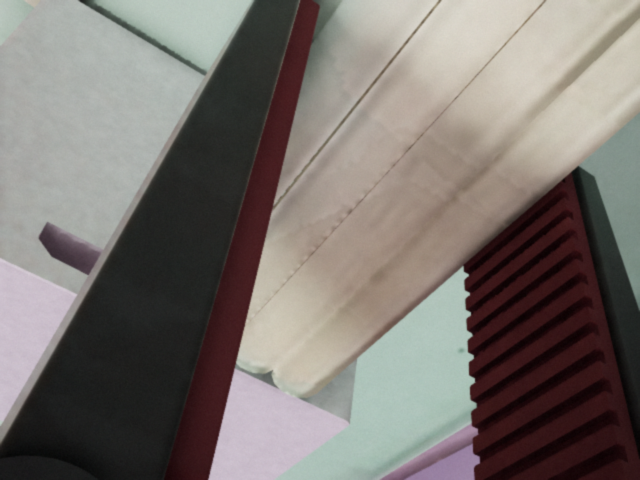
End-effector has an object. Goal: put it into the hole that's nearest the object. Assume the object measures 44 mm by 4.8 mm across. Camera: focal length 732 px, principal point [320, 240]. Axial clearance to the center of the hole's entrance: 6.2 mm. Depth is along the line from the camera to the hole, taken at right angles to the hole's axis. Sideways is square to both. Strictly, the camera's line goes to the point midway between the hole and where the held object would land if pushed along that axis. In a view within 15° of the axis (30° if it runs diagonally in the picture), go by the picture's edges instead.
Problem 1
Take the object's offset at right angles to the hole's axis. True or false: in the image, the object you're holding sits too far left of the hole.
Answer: False
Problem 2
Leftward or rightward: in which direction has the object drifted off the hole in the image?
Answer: Rightward
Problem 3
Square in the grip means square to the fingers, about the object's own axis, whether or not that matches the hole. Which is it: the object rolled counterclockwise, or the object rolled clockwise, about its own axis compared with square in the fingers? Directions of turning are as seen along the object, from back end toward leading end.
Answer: clockwise
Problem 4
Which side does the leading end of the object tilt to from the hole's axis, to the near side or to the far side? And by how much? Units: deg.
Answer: near side, 2°
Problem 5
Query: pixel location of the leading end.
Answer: [216, 340]
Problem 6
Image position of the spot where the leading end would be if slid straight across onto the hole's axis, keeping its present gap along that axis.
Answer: [158, 271]
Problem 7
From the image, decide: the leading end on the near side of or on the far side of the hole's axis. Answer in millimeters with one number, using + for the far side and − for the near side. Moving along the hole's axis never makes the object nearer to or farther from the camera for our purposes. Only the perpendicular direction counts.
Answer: -4.6
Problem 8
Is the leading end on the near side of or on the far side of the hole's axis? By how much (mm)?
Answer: near side, 4.6 mm
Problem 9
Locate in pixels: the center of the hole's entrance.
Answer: [147, 287]
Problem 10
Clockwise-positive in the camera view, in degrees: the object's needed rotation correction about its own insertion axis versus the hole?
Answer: -10°
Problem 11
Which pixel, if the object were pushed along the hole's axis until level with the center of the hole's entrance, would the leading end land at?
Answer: [203, 355]
